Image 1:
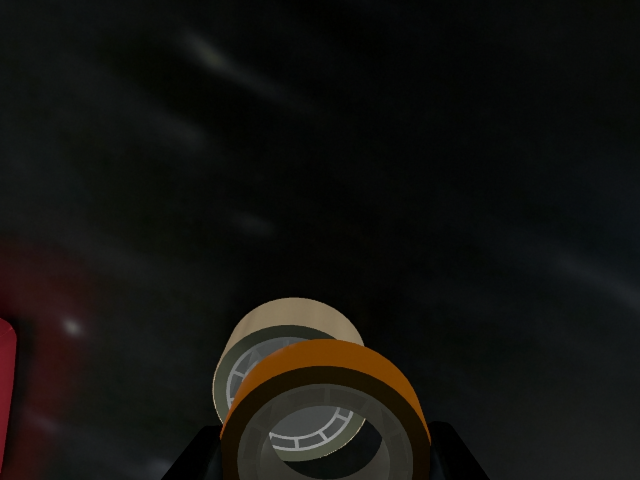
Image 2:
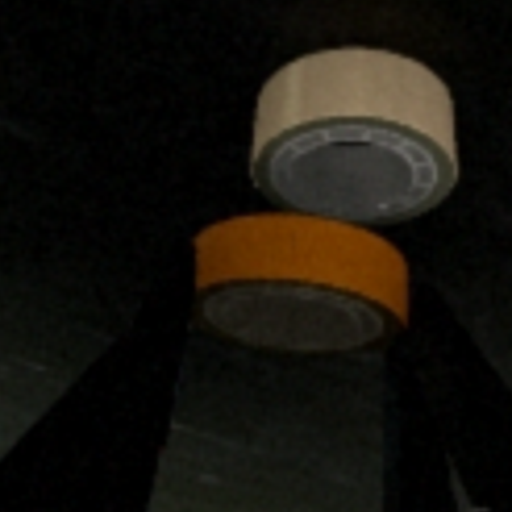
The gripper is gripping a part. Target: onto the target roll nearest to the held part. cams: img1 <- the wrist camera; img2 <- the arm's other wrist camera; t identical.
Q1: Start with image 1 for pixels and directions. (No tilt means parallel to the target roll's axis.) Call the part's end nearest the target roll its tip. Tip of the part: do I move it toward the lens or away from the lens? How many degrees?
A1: Toward the lens, 5°
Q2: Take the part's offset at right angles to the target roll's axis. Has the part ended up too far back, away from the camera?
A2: No
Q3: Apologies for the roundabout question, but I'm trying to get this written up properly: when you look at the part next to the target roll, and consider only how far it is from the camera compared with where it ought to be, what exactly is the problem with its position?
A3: It's too close to the camera
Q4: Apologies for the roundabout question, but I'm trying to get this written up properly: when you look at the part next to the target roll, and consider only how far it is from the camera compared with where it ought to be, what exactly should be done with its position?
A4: Move it farther from the camera
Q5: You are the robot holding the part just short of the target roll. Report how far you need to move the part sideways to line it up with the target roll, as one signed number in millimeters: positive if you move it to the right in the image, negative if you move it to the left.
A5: -9.1 mm
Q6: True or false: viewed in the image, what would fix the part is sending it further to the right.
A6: False
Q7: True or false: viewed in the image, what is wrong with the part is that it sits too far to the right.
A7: True
